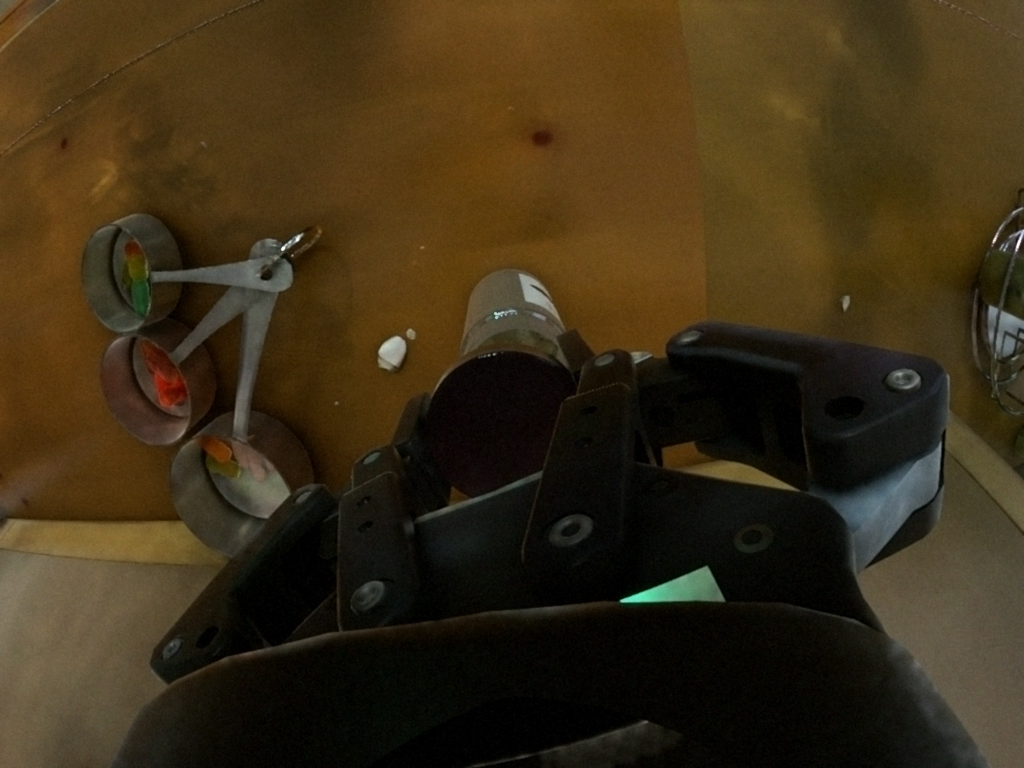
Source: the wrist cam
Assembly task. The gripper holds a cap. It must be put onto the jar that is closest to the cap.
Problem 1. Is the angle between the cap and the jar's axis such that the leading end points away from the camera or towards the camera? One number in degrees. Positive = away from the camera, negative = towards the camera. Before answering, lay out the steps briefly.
If it were straight, the cap would be seen about 28° from end-on
It's seen about 20° from end-on
Its back end leans 28 - 20 = 8° towards the camera, so its leading end points away from the camera
Final answer: 8
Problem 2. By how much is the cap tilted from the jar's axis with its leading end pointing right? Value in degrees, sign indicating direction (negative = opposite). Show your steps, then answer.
Leading end at [507, 418]
10 mm back along its center line: [507, 431]
If it were straight, that would be at [509, 436]
The difference has a component of 0.6 px left
At about 3.78 px/mm, that's 0.6 / 3.78 = 0.2 mm
Its back end leans asin(0.2 / 10) = 1° that way, so its leading end points right
Final answer: 1
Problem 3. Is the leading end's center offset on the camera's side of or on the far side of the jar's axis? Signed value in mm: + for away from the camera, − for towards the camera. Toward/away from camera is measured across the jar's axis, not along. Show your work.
Leading end at [507, 418], jar at [517, 377]
Gap along the axis ≈ 29.9 mm
Pushed straight on, it lands at [505, 376]
Its miss has a component of 1.5 px towards the camera
Scale that way ≈ 2.71 px/mm
Offset = 1.5 / 2.71 = 0.6 mm
Final answer: -0.6
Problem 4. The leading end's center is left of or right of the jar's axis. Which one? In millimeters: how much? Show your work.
Leading end at [507, 418], jar at [517, 377]
Gap along the axis ≈ 29.9 mm
Pushed straight on, it lands at [505, 376]
Its miss has a component of 12.1 px left
Scale that way ≈ 2.95 px/mm
Offset = 12.1 / 2.95 = 4.1 mm
Final answer: left, 4.1 mm
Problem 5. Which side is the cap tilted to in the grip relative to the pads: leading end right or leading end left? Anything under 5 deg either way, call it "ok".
ok
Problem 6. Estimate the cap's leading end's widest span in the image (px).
154 px
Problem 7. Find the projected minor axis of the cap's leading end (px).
145 px
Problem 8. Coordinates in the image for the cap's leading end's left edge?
[431, 424]
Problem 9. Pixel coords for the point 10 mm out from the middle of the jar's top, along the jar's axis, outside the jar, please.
[519, 389]
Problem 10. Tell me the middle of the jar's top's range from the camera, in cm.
16.5 cm
